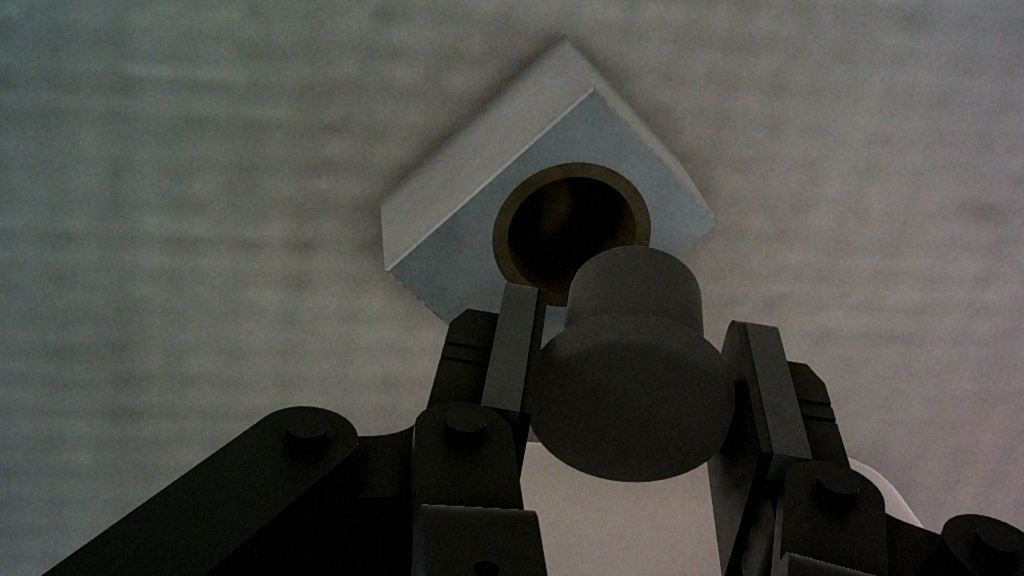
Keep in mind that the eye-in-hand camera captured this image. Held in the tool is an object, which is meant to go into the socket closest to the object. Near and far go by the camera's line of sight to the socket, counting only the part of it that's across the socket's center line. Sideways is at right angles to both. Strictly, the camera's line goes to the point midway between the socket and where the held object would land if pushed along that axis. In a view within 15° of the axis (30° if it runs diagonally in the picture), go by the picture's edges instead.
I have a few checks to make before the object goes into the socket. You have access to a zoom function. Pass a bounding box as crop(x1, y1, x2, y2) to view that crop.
crop(470, 160, 860, 550)
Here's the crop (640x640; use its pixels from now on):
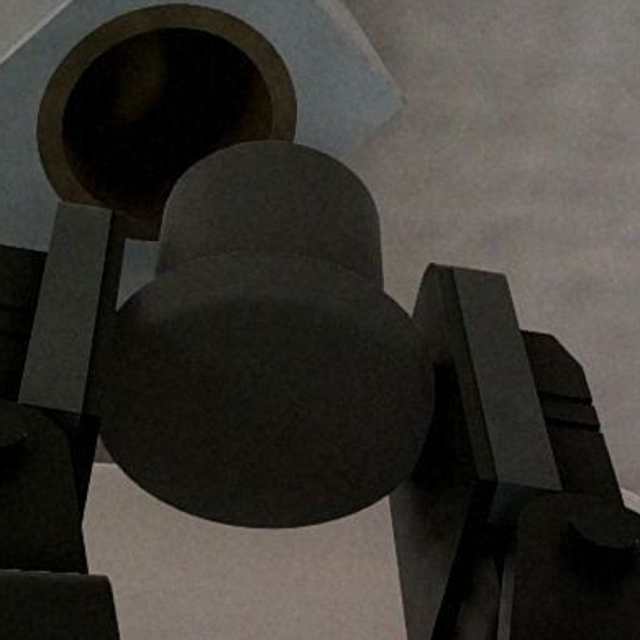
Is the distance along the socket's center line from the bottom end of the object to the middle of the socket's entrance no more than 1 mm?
No
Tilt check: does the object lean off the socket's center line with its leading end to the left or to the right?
Right
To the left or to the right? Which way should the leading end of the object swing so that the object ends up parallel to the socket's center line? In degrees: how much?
Left, 16°
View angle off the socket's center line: 28°
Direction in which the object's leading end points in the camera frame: [0.11, -0.64, 0.76]
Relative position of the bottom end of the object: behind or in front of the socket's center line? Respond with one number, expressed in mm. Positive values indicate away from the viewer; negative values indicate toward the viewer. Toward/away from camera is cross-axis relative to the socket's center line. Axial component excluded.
3
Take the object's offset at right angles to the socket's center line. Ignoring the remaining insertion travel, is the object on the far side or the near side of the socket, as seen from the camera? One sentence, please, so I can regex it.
It is on the far side.
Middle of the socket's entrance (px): (167, 126)
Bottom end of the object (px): (271, 218)
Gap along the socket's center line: 21 mm
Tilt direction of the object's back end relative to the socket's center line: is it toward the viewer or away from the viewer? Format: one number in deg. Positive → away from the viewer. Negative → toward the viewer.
6
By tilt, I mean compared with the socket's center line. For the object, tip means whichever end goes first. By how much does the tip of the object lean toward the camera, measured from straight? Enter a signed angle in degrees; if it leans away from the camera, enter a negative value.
6°
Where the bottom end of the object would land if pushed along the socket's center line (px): (230, 126)
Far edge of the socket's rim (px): (203, 211)
